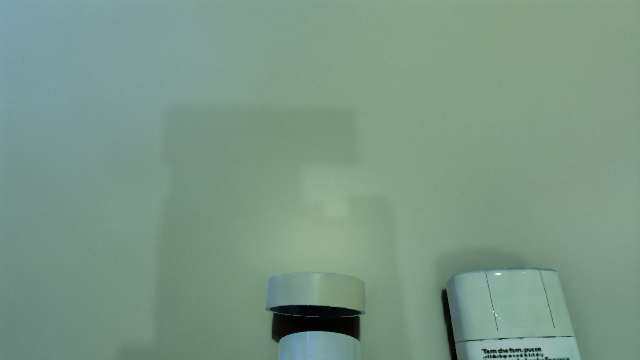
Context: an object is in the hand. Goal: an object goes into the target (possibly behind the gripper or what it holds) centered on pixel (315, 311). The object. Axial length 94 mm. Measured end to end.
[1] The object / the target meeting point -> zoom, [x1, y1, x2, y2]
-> [250, 190, 420, 360]
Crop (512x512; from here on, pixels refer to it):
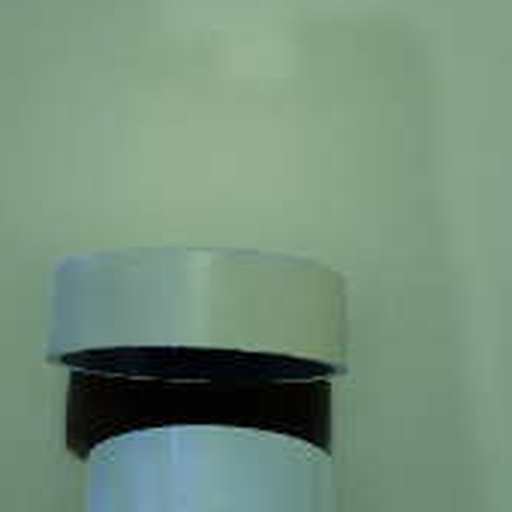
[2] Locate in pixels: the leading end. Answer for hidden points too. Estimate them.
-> (209, 463)
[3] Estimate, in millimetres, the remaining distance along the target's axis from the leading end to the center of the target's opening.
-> 11.7 mm
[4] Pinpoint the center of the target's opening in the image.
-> (196, 366)
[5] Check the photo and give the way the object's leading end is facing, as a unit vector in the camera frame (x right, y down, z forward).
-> [0.02, -0.79, 0.61]
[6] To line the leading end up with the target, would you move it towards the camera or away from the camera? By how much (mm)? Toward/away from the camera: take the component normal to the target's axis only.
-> Unclear from this view: probably between 4.0 mm towards and 11.0 mm away. I'd look again from closer, or from another side.
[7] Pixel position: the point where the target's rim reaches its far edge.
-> (197, 380)
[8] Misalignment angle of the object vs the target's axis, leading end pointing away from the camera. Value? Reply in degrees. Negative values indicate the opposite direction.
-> +13
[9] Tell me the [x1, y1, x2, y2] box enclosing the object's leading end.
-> [88, 425, 330, 496]
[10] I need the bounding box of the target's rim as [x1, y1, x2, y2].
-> [59, 347, 334, 381]
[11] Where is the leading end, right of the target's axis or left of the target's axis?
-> right
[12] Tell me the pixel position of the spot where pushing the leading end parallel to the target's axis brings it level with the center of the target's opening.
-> (213, 368)
